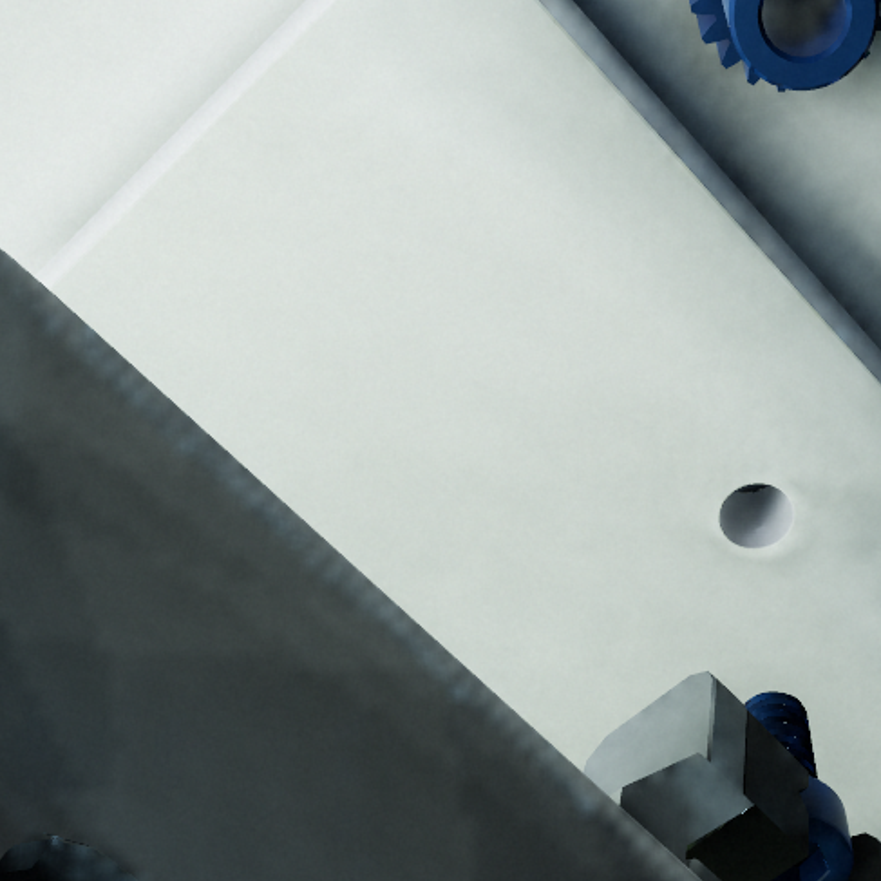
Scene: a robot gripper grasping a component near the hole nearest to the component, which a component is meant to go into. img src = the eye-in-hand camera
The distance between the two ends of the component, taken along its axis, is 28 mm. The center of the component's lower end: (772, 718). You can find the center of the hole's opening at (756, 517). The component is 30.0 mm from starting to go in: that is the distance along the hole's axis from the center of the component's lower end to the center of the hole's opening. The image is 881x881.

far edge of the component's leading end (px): (777, 748)
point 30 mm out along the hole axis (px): (782, 655)
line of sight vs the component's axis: 32 degrees
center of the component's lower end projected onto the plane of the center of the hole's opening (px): (748, 576)
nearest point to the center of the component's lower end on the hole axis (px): (782, 655)

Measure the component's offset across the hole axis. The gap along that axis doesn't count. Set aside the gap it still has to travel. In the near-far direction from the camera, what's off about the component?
It's too far from the camera.

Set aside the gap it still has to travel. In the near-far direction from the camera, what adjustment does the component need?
Move it nearer the camera.

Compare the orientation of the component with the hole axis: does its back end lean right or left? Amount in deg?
left, 1 degree

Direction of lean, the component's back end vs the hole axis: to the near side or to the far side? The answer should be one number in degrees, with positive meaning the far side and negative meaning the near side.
-5
